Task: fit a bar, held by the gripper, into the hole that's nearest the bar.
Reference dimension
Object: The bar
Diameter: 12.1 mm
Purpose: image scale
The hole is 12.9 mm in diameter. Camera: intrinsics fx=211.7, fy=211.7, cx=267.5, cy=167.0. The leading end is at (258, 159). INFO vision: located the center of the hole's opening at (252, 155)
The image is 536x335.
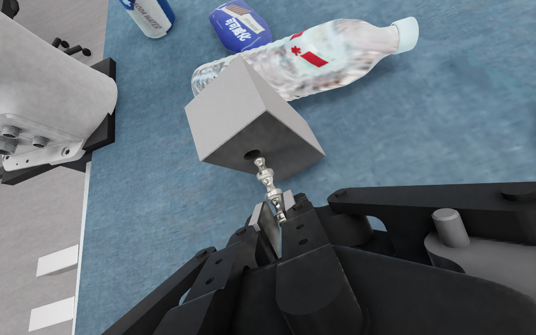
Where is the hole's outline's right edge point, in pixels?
(260, 151)
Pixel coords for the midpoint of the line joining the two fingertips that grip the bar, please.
(280, 214)
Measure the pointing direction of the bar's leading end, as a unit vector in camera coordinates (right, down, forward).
[-0.36, -0.84, 0.40]
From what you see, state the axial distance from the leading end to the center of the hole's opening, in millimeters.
3.0 mm
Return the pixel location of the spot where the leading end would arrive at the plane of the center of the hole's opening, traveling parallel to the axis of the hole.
(257, 155)
